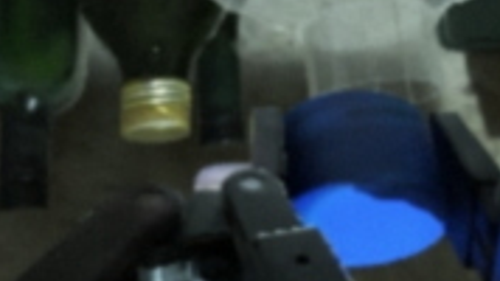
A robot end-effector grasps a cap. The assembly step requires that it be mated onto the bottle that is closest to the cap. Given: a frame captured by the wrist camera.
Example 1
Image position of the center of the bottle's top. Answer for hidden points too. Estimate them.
(376, 96)
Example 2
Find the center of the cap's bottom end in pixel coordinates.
(348, 137)
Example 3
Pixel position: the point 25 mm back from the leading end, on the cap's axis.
(359, 224)
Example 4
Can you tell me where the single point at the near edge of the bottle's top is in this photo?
(376, 79)
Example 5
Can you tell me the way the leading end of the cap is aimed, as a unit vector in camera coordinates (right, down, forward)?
[-0.01, -0.71, 0.70]
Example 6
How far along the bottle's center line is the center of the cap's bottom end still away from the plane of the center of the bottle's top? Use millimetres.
10 mm
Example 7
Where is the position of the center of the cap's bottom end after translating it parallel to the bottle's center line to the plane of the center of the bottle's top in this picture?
(344, 99)
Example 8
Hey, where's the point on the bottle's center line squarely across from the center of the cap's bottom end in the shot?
(382, 134)
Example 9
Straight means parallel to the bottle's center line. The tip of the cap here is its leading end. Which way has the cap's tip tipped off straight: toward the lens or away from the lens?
Away from the lens, by 25°.
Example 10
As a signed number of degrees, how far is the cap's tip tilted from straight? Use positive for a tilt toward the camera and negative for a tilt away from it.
-25°
